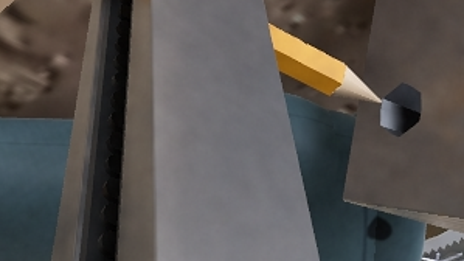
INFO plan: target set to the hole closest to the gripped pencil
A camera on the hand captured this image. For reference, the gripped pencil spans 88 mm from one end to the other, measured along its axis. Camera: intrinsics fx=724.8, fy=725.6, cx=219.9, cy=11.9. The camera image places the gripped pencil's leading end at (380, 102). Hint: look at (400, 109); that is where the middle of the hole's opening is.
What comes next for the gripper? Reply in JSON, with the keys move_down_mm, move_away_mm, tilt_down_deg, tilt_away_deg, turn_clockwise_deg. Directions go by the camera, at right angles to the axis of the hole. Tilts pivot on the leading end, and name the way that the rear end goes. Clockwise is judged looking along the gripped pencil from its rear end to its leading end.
{"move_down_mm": 0.0, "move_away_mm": -1.6, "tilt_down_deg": 6, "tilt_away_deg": -9, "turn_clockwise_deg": 0}
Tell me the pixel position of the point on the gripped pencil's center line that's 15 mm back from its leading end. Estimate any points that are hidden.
(321, 71)
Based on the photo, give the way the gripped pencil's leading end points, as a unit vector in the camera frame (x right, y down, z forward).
[0.83, 0.43, 0.35]
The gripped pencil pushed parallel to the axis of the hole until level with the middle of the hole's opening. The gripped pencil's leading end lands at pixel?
(395, 107)
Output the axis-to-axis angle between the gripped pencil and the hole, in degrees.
10
